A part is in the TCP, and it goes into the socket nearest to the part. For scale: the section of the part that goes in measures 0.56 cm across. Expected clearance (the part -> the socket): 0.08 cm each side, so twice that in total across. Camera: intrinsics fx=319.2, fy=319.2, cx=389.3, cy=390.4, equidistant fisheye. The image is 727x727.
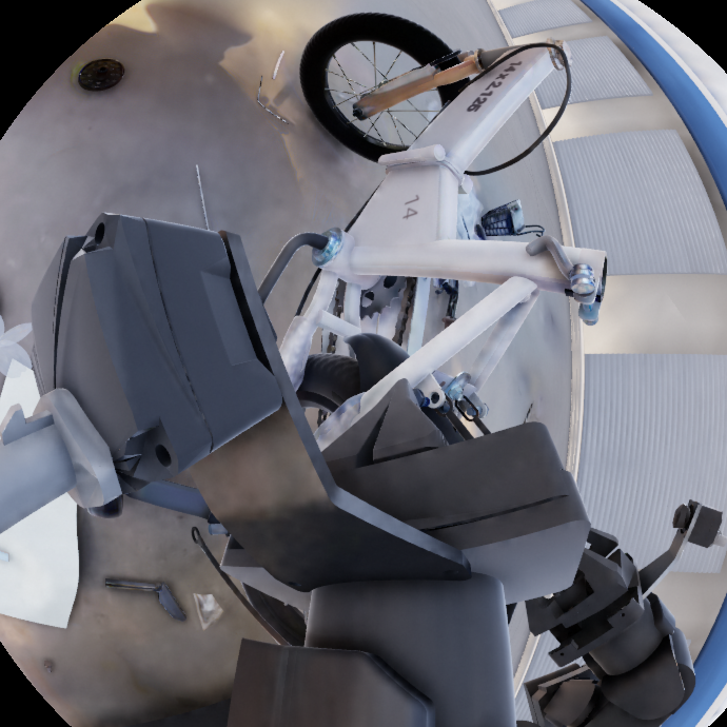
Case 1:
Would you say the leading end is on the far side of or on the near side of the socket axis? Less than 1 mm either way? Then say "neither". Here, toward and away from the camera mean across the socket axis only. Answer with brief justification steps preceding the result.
Leading end at (425, 401), socket at (434, 397)
Gap along the axis ≈ 2.9 mm
Pushed straight in, it lands at (428, 402)
Its miss has a component of 4.6 px to the far side
Scale that way ≈ 1.47 px/mm
Offset = 4.6 / 1.47 = 3.1 mm
So: Far side

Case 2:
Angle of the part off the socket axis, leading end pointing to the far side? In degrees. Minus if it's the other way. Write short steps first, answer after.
If it were straight, the part would be seen about 31° from end-on
It's seen about 21° from end-on
Its rear end leans 31 - 21 = 10° to the near side, so its leading end points to the far side
So: 10
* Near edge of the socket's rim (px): (439, 399)
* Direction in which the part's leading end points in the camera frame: [0.45, 0.12, 0.89]
